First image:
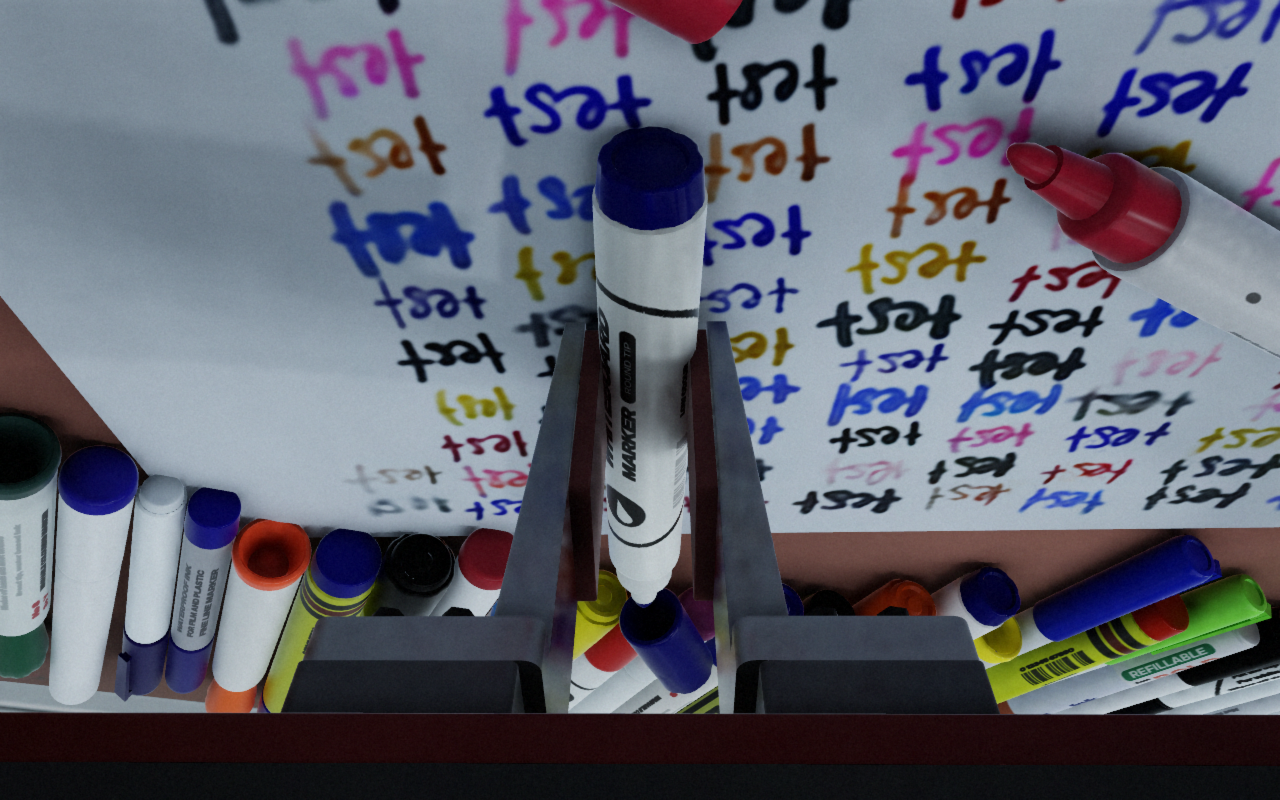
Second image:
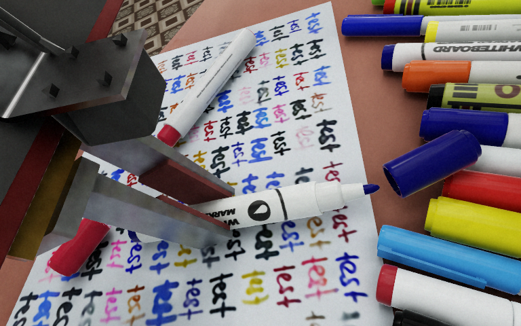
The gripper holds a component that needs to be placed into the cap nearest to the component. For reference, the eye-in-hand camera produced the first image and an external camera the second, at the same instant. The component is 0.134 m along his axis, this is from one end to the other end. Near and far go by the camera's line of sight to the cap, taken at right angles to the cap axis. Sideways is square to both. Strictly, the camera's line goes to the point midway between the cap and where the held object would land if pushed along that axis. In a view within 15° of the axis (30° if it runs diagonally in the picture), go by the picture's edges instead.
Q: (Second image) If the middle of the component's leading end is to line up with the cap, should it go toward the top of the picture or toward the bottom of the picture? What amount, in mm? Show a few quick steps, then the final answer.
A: Leading end at (380, 187), cap at (391, 181)
Gap along the axis ≈ 5.3 mm
Pushed straight in, it lands at (391, 181)
Its miss has a component of 0.2 px toward the top of the picture
Scale that way ≈ 2.41 px/mm
Offset = 0.2 / 2.41 = 0.1 mm
=> 0.1 mm down

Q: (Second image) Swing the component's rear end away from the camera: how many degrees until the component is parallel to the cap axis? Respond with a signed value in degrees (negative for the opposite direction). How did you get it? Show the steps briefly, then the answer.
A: If it were straight, the component would be seen about 82° from end-on
It's seen about 90° from end-on
Its rear end leans 90 - 82 = 8° further from the camera, so its leading end points nearer to the camera
=> -8

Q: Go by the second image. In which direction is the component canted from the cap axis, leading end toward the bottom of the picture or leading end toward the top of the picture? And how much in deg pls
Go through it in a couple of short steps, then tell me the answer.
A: Leading end at (380, 187)
50 mm back along its center line: (272, 205)
If it were straight, that would be at (278, 236)
The difference has a component of 30.8 px toward the top of the picture
At about 2.16 px/mm, that's 30.8 / 2.16 = 14.3 mm
Its rear end leans asin(14.3 / 50) = 17° that way, so its leading end points toward the bottom of the picture
=> 17° down

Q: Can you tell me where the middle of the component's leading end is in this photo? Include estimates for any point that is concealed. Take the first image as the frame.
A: (643, 605)

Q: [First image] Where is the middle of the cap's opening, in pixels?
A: (649, 615)

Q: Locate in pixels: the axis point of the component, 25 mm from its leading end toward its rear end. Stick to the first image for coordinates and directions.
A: (644, 554)

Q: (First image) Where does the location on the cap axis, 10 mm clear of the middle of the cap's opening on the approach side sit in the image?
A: (637, 596)

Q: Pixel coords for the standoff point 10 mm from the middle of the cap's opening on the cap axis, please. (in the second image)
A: (370, 192)

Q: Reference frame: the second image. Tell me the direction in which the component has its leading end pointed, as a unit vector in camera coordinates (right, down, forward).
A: [0.92, -0.21, -0.34]

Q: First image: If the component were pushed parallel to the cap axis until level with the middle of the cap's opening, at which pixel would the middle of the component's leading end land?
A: (650, 614)
